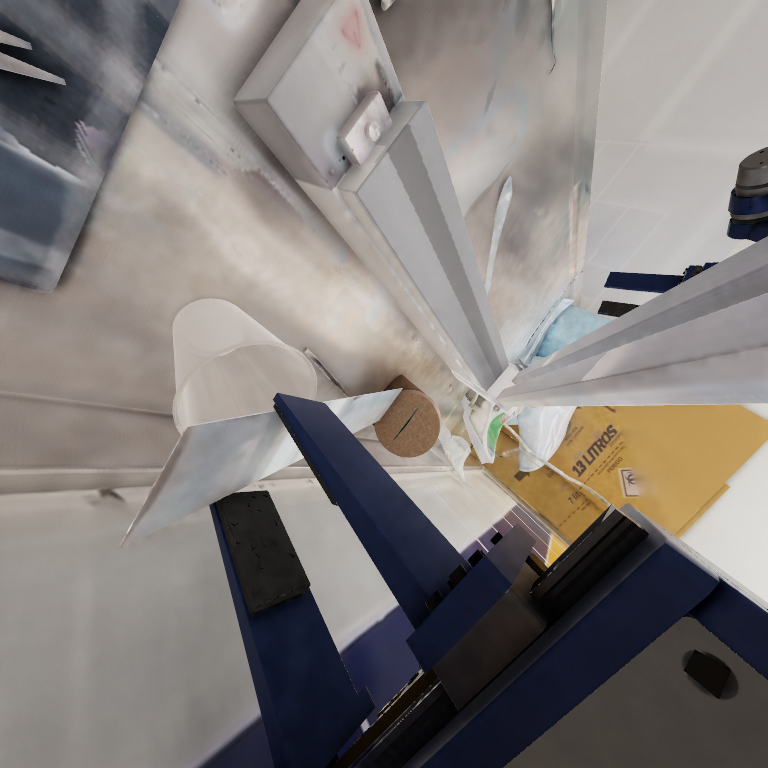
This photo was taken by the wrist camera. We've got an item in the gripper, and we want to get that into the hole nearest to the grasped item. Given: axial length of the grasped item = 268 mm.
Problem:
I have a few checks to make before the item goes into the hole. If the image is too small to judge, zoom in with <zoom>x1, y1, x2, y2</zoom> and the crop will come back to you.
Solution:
<zoom>330, 350, 440, 460</zoom>
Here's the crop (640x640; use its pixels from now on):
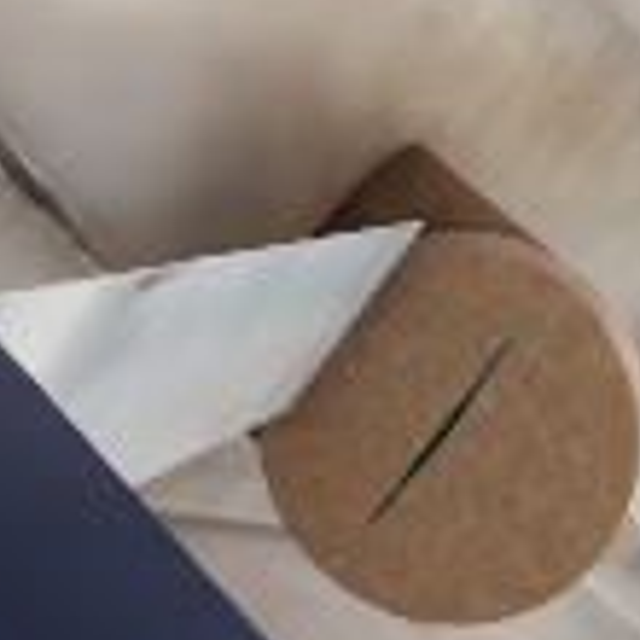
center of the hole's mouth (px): (442, 433)
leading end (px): (354, 316)
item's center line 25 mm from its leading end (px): (320, 328)
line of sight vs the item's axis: 16°
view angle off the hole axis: 15°
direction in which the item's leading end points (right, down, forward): [0.29, -0.02, 0.96]
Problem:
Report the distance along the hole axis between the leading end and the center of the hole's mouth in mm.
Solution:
Unclear from this far: about 0 to 30 mm. A closer look would help.
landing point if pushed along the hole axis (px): (355, 315)
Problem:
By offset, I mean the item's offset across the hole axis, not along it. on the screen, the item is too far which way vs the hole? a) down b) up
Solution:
b
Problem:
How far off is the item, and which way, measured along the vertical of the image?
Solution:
23.9 mm toward the top
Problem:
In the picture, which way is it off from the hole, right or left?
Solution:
left
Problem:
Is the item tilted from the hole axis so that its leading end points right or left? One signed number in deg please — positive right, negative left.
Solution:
1
